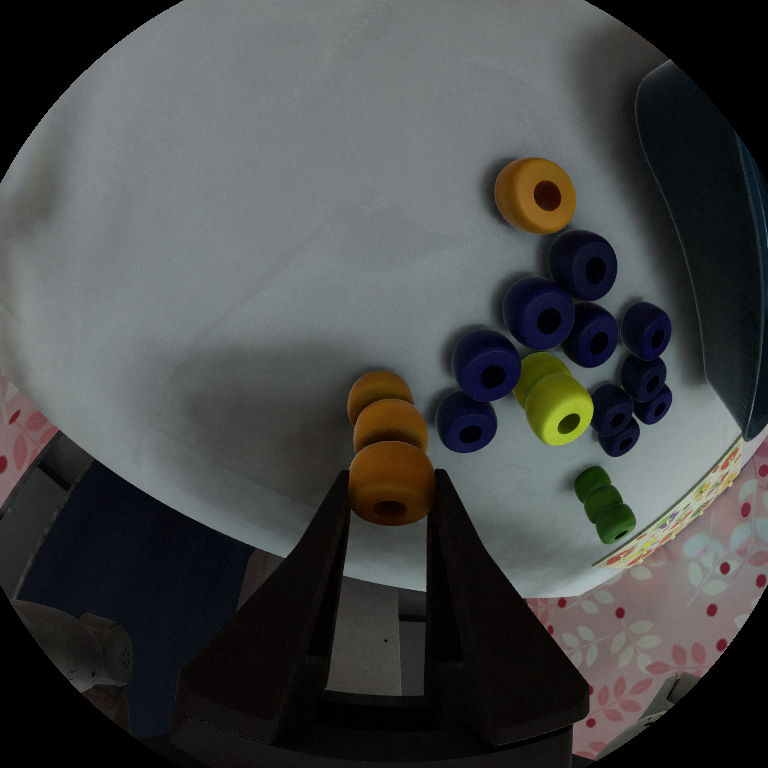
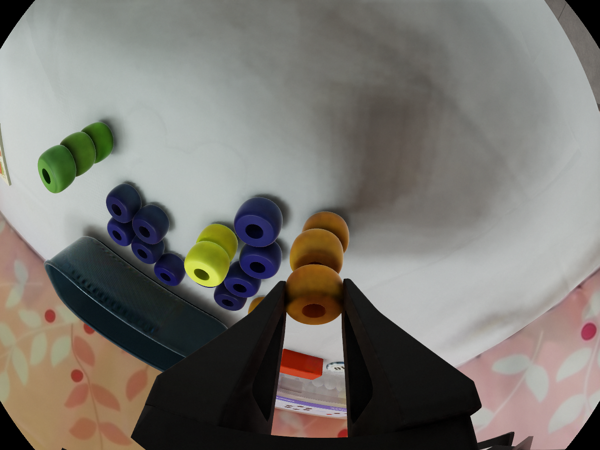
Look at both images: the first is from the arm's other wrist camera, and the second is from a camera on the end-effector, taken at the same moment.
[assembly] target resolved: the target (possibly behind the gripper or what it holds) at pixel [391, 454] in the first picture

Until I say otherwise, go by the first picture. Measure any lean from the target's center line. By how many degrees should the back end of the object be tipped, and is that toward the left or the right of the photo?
4°, toward the right.
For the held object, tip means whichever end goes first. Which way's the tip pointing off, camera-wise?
Toward the camera.
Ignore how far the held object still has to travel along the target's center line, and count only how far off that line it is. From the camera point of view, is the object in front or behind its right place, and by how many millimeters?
In front, 2.2 mm
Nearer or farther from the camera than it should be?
nearer
